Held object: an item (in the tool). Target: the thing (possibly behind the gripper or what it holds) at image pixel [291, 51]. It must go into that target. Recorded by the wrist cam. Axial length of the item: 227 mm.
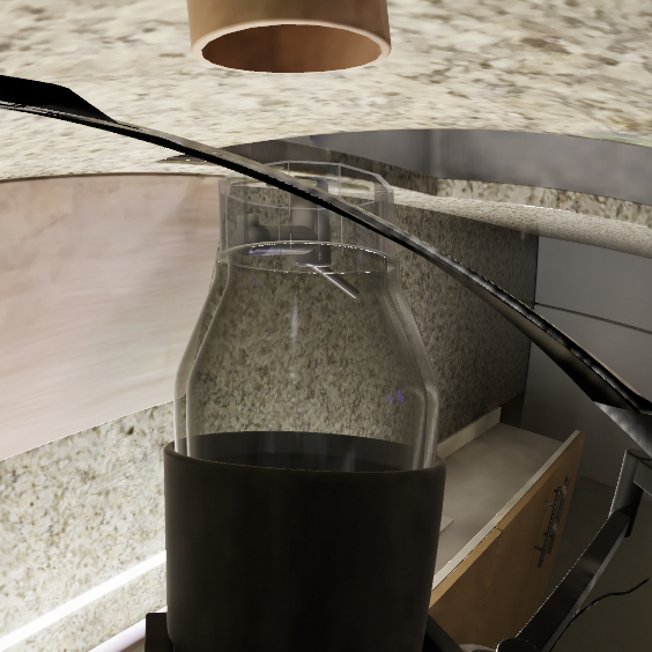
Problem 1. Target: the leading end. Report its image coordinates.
[305, 188]
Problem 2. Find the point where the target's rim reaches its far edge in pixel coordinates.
[293, 72]
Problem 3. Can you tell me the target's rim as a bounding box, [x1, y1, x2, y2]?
[201, 24, 381, 72]
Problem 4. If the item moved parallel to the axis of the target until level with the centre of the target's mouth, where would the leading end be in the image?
[295, 46]
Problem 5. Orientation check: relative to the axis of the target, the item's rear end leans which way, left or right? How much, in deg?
0.6° left
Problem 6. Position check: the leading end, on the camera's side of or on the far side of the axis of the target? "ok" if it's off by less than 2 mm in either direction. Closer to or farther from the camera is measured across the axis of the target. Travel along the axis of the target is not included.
camera's side
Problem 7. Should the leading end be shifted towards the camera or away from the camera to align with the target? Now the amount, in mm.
4 mm away
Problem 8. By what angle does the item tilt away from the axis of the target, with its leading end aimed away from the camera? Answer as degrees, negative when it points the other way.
12.9
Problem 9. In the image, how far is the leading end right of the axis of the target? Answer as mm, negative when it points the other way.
1
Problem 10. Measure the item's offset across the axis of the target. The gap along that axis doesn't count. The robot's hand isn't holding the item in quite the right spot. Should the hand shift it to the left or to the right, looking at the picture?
It should shift it to the left.
